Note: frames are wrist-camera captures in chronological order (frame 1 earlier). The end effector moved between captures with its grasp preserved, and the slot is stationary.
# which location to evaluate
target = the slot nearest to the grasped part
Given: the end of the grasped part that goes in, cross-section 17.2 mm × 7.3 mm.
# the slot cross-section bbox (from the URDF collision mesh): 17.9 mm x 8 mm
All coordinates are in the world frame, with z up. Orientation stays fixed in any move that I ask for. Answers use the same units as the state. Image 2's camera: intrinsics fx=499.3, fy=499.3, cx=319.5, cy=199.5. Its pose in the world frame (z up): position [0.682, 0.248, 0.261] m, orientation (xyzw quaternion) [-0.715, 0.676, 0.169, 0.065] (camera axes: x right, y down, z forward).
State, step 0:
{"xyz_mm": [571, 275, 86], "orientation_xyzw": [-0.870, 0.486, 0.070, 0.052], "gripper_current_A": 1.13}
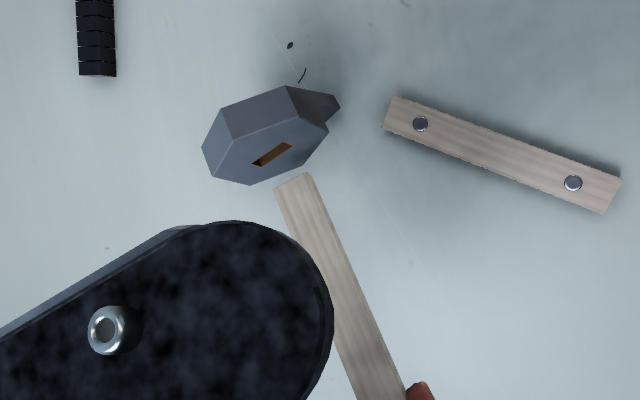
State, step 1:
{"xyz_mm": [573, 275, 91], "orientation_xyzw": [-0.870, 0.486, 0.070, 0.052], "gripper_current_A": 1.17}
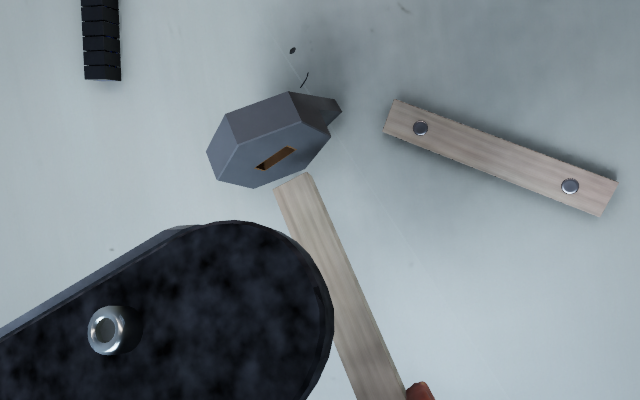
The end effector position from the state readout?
[573, 275, 91]
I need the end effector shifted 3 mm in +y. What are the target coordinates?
[573, 278, 91]
